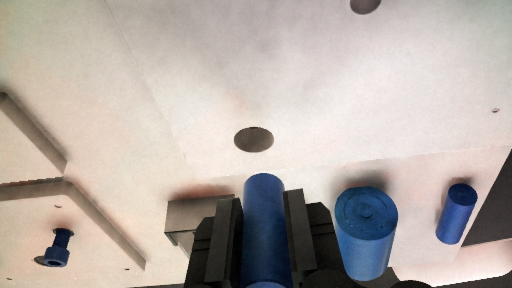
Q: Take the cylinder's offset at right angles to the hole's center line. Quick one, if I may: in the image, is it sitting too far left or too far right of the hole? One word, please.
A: right

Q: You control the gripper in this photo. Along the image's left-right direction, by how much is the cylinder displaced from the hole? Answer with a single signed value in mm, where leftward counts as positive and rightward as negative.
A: -3.5 mm

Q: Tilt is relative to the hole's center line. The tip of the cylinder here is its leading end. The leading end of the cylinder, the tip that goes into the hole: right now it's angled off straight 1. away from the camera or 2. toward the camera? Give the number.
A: 1

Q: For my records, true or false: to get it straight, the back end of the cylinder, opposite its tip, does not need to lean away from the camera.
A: False
